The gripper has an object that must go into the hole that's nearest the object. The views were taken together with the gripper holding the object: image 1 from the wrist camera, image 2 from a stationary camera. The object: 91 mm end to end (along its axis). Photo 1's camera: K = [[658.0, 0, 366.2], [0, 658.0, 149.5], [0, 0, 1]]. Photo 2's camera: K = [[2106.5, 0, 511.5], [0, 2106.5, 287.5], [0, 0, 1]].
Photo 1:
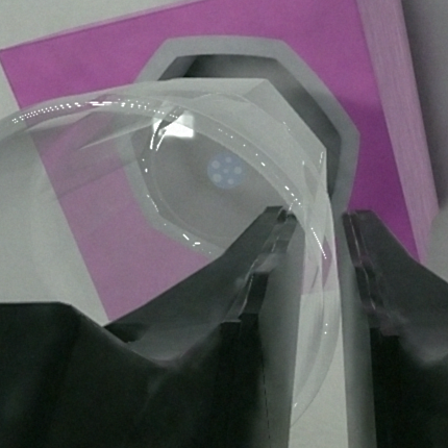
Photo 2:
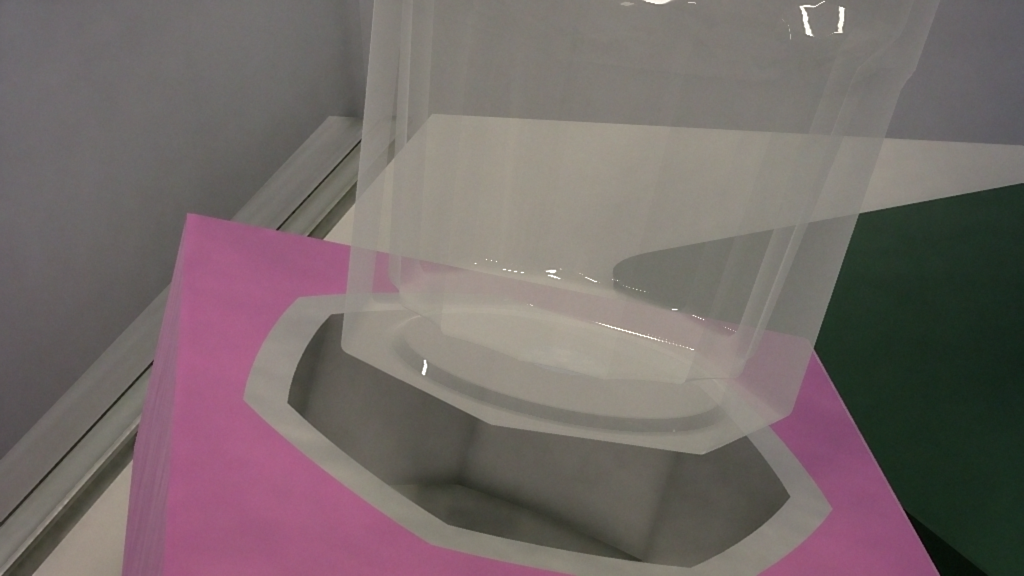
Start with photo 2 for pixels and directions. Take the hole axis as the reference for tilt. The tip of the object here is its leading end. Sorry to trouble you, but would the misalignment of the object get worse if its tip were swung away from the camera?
No

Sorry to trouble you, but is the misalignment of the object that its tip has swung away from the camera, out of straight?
No

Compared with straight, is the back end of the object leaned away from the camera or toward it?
Away from the camera

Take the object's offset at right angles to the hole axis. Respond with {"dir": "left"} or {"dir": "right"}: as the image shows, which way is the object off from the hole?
{"dir": "right"}

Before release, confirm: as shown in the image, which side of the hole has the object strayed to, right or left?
Right

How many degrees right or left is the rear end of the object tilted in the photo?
5° left.

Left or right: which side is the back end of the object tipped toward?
Left
